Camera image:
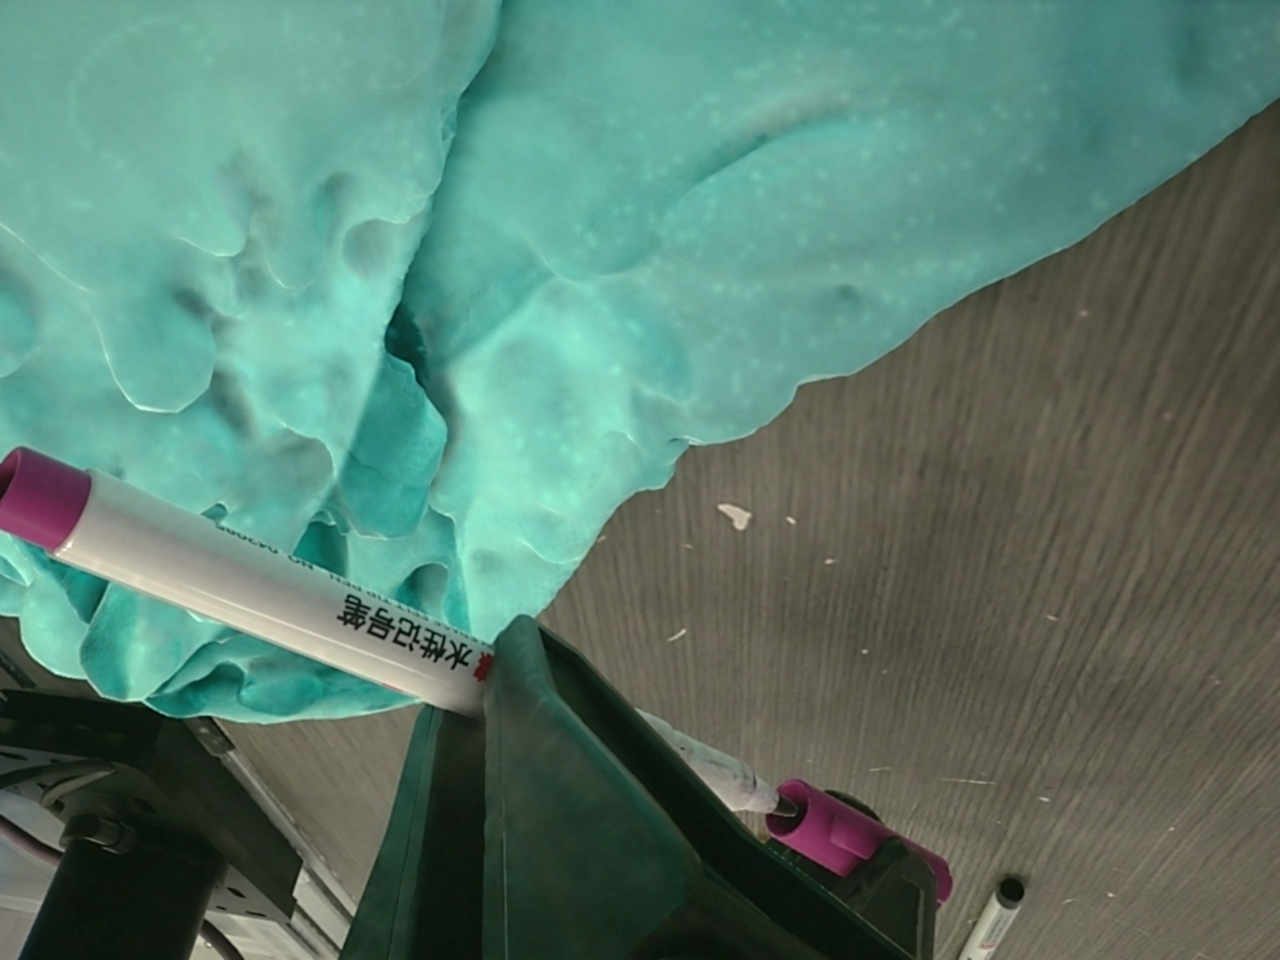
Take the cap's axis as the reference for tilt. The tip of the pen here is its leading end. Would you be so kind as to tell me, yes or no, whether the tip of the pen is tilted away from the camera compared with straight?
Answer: Yes

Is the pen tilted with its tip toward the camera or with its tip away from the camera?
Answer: It's tilted 8° with its tip away from the camera.

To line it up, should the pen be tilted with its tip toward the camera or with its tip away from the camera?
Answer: Tilt it 8° with its tip toward the camera.

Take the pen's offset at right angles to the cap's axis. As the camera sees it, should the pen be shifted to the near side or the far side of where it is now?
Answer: the far side

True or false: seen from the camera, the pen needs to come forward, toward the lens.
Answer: False

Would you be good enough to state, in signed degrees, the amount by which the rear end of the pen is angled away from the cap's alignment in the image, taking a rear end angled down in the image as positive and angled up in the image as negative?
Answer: +5°
